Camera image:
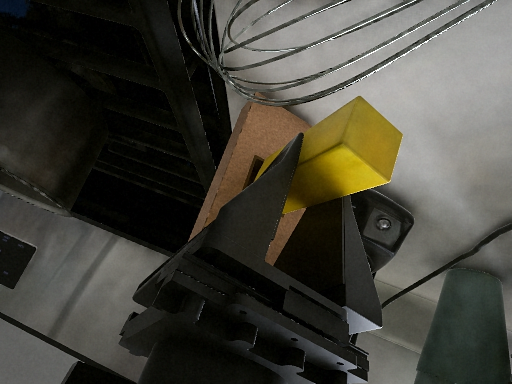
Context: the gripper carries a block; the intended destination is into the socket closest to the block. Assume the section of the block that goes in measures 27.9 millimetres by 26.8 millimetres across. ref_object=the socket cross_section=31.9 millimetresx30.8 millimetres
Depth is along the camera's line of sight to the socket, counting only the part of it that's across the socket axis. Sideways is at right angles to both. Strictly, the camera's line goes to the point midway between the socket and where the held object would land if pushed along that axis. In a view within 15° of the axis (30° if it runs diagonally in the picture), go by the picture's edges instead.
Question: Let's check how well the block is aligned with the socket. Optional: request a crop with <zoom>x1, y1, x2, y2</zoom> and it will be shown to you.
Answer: <zoom>190, 70, 410, 290</zoom>
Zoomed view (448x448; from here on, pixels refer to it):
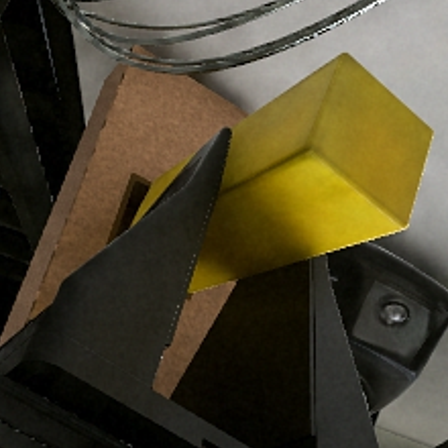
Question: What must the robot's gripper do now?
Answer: Twist the block 8 deg counterclockwise, as seen from its tail end. Shift the block 2 mm up in the image and 9 mm away from the camera. Then slide it straight in.
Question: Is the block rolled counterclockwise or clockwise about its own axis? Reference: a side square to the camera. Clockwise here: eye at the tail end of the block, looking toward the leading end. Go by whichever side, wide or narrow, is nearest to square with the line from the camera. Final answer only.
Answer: counterclockwise
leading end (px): x=171, y=236
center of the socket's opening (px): x=161, y=236
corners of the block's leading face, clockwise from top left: x=153, y=178, x=219, y=227, x=189, y=295, x=118, y=247
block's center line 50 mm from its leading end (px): x=273, y=187
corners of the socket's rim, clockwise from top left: x=135, y=179, x=208, y=218, x=186, y=293, x=108, y=256
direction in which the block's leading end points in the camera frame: [-0.45, 0.22, 0.87]
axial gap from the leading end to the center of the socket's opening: 20 mm
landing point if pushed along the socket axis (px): x=142, y=251
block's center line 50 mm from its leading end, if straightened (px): x=271, y=185
